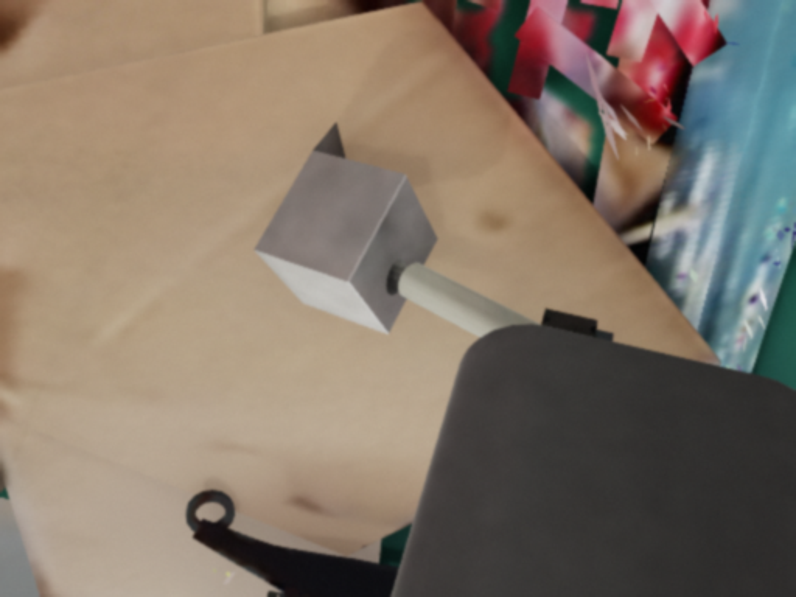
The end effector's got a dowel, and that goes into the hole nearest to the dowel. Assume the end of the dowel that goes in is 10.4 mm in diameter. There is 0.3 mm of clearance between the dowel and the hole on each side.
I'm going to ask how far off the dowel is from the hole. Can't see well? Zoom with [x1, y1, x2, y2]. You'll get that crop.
[360, 200, 540, 380]
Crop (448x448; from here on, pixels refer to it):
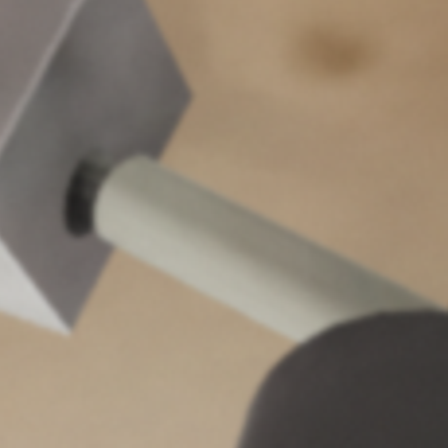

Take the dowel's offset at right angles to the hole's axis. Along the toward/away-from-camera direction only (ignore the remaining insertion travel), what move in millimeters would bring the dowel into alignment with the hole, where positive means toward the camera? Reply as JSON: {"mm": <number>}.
{"mm": -4.8}

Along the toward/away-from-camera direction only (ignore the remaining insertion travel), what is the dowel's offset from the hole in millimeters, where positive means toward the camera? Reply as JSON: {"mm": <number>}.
{"mm": 4.8}

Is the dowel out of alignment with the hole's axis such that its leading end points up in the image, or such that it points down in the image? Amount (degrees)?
up, 8°

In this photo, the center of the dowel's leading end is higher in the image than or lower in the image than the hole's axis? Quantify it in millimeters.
higher, 0.8 mm

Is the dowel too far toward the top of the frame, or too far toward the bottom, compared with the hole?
Too far toward the top
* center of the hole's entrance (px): (89, 191)
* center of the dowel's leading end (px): (116, 193)
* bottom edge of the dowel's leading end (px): (96, 235)
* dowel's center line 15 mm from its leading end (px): (224, 249)
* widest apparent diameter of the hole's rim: 94 px
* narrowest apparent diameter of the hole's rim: 43 px
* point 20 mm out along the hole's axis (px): (238, 240)
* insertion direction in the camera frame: [-0.85, -0.29, 0.44]
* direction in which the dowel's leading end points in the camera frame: [-0.79, -0.43, 0.43]
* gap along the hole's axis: 5.8 mm
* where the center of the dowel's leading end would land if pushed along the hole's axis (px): (74, 179)
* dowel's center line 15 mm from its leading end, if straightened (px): (231, 231)
